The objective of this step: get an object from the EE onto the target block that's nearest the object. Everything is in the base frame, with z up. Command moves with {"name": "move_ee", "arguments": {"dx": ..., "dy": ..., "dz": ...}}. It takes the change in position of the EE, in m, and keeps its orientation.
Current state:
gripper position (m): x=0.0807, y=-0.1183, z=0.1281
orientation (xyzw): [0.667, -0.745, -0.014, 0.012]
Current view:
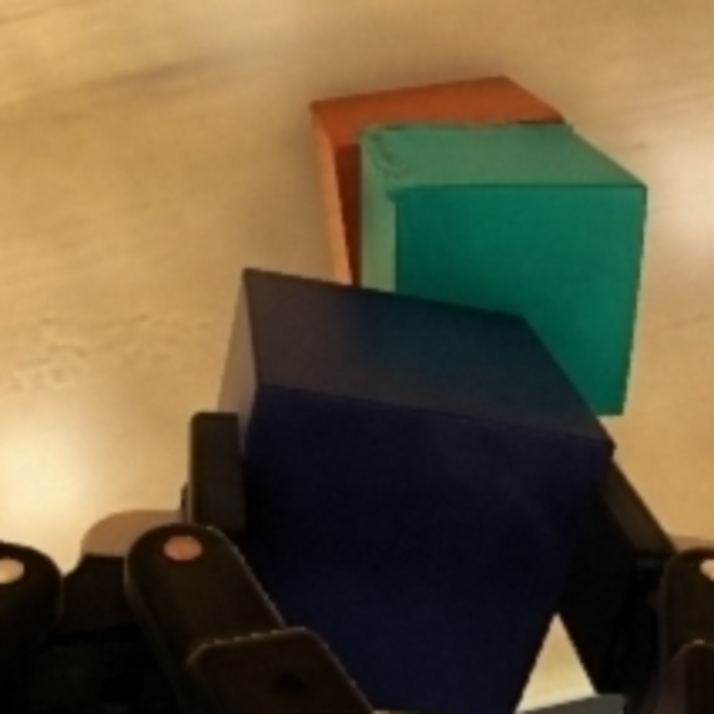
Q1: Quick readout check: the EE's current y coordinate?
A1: -0.1183
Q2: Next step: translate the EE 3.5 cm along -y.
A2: {"name": "move_ee", "arguments": {"dx": 0.0000, "dy": -0.0350, "dz": 0.0000}}
